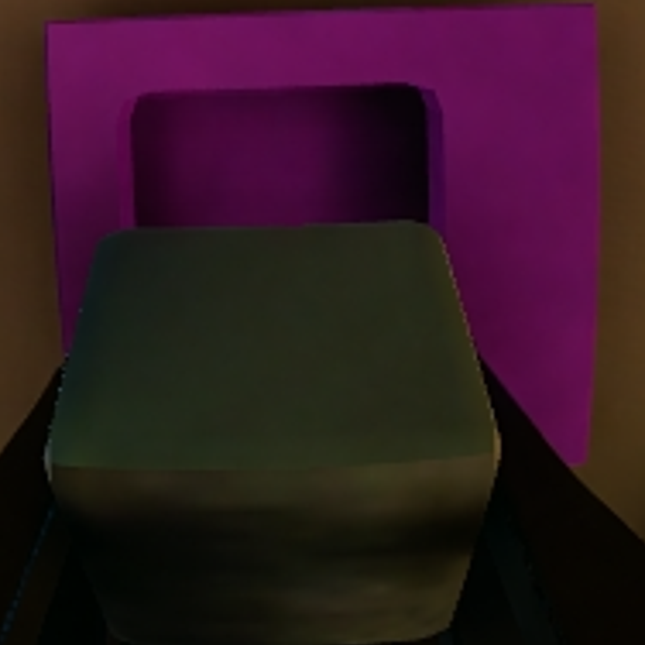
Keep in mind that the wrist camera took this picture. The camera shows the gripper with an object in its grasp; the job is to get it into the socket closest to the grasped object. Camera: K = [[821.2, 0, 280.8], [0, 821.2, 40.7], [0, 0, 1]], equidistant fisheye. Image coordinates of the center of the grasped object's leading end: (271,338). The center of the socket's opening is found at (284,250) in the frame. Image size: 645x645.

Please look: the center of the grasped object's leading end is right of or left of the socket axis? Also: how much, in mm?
2.1 mm left

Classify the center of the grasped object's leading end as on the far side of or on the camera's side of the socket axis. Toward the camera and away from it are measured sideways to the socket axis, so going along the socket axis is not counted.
far side

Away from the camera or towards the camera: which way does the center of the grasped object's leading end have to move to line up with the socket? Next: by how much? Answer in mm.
9.0 mm towards

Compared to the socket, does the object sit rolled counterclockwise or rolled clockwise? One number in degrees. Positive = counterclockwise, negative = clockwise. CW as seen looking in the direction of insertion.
-0.3

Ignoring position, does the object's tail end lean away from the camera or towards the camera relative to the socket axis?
away

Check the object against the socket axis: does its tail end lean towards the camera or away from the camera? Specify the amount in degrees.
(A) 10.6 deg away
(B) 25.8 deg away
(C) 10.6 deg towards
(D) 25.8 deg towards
B
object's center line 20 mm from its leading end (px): (274,464)
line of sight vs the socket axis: 13.3 deg
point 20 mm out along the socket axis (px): (287,290)
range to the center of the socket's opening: 11.3 cm
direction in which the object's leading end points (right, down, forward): [-0.02, -0.41, 0.91]

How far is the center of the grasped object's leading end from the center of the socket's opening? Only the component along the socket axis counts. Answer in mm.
Unclear when looking along the axis: roughly 5 to 17 mm. A look from the side would help.
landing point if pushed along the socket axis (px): (271,313)
